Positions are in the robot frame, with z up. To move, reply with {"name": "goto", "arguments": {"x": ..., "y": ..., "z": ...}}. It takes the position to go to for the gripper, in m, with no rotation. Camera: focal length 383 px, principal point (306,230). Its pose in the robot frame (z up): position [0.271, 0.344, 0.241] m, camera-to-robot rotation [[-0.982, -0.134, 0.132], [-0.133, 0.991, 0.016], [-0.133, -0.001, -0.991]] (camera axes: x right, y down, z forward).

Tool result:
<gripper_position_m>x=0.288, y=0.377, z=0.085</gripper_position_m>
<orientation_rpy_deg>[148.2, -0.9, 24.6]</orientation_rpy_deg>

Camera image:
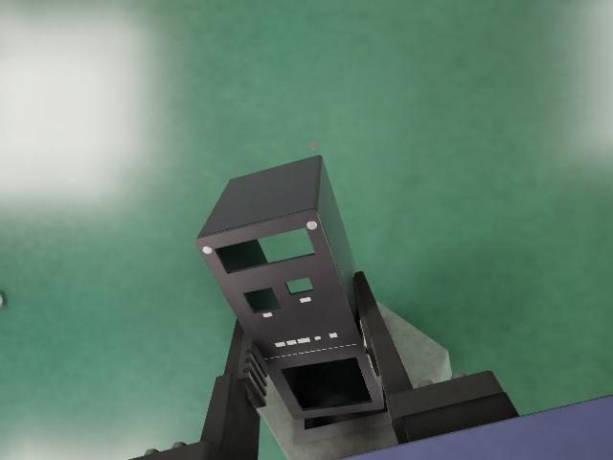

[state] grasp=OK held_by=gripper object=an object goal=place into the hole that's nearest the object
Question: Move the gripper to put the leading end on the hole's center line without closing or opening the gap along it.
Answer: {"name": "goto", "arguments": {"x": 0.286, "y": 0.375, "z": 0.084}}
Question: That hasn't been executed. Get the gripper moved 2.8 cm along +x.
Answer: {"name": "goto", "arguments": {"x": 0.316, "y": 0.377, "z": 0.085}}
